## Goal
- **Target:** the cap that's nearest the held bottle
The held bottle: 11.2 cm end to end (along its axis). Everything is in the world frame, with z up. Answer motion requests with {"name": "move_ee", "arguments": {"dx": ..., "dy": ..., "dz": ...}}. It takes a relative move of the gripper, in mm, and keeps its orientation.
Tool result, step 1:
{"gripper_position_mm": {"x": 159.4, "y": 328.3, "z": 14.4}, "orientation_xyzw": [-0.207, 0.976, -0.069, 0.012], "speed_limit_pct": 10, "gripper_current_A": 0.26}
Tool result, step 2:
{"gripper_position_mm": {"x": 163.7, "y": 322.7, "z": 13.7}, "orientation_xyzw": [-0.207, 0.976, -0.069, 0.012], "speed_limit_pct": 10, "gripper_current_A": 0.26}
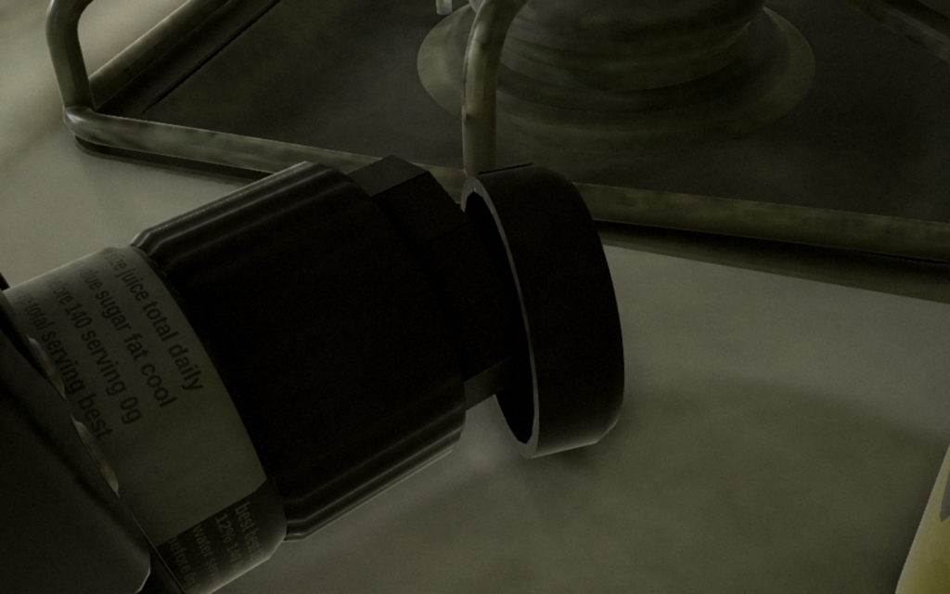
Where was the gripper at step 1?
{"x": 159.4, "y": 328.3, "z": 14.4}
